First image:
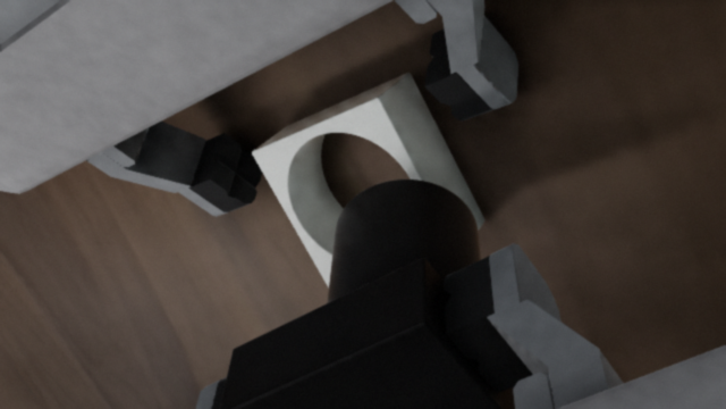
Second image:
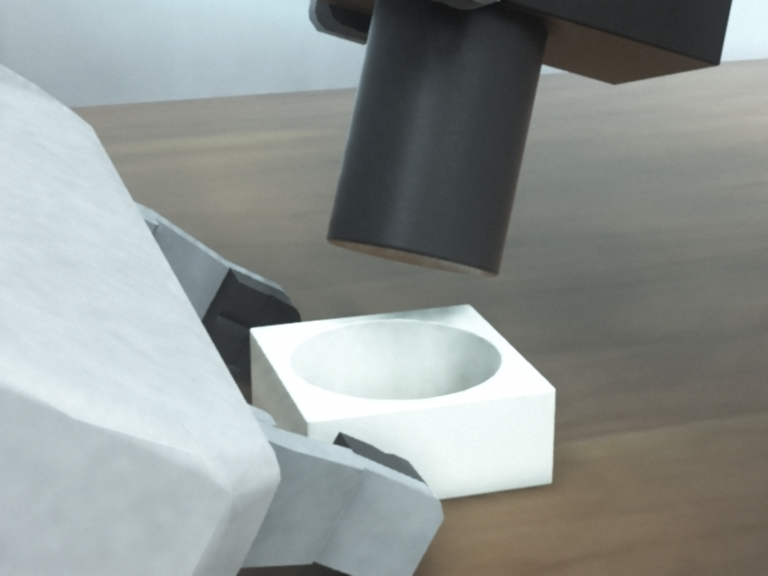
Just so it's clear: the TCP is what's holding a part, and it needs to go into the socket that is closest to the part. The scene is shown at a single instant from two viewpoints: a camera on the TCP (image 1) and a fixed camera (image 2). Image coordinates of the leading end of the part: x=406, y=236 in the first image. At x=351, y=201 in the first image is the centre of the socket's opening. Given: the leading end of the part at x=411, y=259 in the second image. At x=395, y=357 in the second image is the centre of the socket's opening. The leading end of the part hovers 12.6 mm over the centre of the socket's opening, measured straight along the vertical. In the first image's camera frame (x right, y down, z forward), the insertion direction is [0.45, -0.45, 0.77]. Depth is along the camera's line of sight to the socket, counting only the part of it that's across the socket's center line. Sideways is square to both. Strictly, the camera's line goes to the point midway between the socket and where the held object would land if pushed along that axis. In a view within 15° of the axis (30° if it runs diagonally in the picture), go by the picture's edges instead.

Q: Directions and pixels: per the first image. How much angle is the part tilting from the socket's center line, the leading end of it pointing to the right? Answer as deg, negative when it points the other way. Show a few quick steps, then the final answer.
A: Leading end at x=406, y=236
50 mm back along its center line: x=405, y=389
If it were straight, that would be at x=306, y=353
The difference has a component of 96.1 px to the right
At about 4.88 px/mm, that's 96.1 / 4.88 = 19.7 mm
Its tail end leans asin(19.7 / 50) = 23° that way, so its leading end points to the left
Answer: -23
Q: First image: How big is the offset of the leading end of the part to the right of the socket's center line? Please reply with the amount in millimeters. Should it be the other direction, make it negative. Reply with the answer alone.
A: 16.7
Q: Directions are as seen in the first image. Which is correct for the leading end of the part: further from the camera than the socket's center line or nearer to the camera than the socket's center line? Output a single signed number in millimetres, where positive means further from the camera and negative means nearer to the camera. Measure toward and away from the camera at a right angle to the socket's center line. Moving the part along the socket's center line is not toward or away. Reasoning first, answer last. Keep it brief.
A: The first image: leading end at x=406, y=236, socket at x=351, y=201
The second image: leading end at x=411, y=259, socket at x=395, y=357
Let g be the gap along the axis, d the offset away from the first image's camera, and s the offset to the right in the first image
s ≈ 16.7 mm
In the first image it looks -3.7 mm out along the axis: 0.64 g + 0.76 d - 0.04 s = -3.7
In the second image it looks 19.9 mm out along the axis: 0.93 g - 0.29 d + 0.24 s = 19.9
Solving: g = 12.5 mm, d = -14.6 mm
Answer: -14.6
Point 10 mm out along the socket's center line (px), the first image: x=334, y=218
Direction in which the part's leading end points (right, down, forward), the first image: [0.04, -0.59, 0.80]
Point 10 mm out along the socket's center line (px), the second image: x=395, y=308
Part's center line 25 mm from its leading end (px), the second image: x=436, y=139
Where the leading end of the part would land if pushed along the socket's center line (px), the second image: x=411, y=317
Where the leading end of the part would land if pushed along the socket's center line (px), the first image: x=426, y=213
